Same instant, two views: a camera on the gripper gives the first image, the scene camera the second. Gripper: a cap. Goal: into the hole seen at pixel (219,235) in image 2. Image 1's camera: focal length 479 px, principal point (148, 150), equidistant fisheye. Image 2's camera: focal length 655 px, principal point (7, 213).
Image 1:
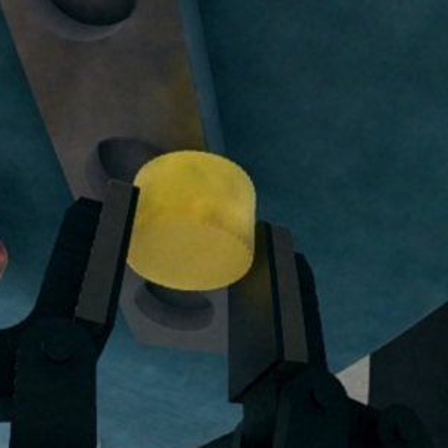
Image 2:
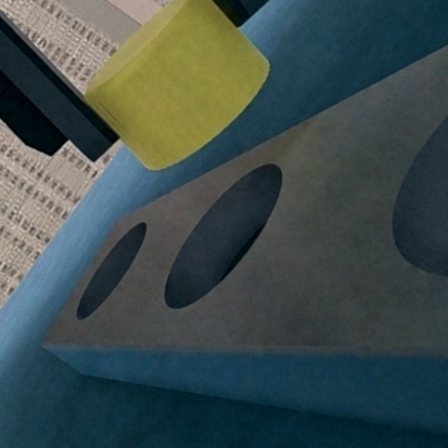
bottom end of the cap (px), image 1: (194, 193)
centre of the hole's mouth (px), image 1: (134, 181)
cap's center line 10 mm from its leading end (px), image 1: (190, 226)
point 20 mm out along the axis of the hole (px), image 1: (110, 229)
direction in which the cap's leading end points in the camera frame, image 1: [0.15, -0.70, 0.70]
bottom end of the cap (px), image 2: (204, 115)
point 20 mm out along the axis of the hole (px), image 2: (128, 172)
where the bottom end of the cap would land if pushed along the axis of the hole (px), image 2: (254, 151)
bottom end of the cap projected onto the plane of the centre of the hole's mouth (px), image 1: (204, 163)
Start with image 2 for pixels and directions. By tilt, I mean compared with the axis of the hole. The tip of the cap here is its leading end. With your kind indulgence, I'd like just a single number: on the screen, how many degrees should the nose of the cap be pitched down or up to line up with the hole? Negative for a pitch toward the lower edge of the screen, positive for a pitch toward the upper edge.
+10°
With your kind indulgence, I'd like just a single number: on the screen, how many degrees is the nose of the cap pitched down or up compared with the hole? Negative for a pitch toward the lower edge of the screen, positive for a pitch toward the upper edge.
-10°
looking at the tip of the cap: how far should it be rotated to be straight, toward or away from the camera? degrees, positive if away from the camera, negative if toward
-6°
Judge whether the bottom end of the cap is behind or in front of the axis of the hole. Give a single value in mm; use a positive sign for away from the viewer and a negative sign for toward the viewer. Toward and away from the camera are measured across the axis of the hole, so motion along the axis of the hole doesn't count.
15.7
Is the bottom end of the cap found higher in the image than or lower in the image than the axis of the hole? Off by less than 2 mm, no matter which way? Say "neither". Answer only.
higher
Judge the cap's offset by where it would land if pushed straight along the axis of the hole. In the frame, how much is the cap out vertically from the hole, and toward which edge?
16.4 mm, toward the top edge
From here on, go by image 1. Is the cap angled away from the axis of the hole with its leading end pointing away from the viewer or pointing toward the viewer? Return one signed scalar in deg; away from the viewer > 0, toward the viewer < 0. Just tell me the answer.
-5
